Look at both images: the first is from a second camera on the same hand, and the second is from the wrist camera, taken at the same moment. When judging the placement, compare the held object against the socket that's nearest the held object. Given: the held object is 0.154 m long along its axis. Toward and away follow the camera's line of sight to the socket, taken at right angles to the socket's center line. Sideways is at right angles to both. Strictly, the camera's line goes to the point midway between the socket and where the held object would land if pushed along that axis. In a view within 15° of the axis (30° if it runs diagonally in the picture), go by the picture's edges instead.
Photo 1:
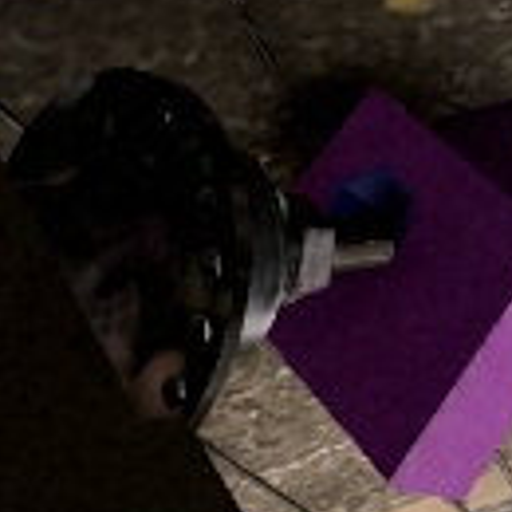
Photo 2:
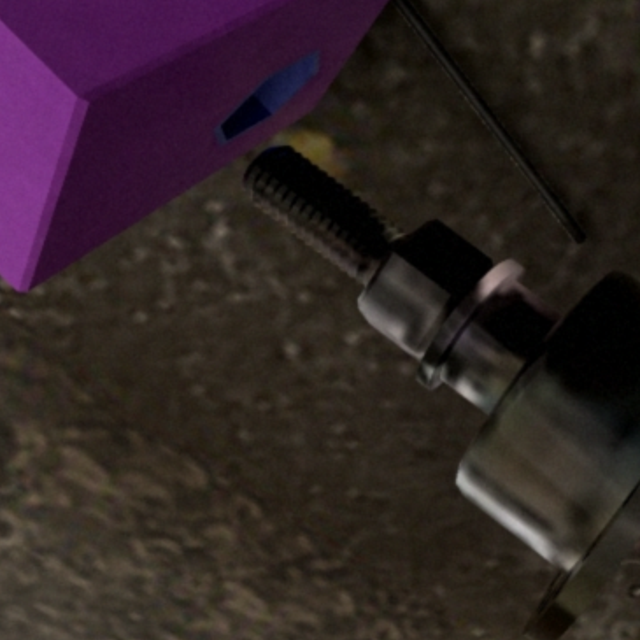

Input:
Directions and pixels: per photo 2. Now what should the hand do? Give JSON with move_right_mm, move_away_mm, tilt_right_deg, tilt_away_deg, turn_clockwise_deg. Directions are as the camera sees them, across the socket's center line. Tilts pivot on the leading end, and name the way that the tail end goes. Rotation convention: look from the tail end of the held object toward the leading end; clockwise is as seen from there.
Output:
{"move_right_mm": 5.9, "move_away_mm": 5.5, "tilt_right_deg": -9, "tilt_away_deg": 17, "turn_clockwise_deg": 0}
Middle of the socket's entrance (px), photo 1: (368, 214)
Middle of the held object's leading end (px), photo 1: (378, 241)
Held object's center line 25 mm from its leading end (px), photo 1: (272, 250)
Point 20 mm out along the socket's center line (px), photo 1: (314, 177)
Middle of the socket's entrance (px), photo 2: (269, 98)
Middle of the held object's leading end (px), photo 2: (263, 168)
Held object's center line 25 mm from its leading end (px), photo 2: (440, 300)
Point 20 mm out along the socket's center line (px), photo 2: (390, 224)
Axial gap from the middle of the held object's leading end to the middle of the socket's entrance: 6.6 mm
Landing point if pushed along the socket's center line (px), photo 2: (219, 123)
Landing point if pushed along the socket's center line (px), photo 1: (395, 252)
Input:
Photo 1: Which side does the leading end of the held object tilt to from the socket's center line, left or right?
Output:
Right
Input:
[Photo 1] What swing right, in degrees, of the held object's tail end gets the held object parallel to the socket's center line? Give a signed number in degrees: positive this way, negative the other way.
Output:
+11
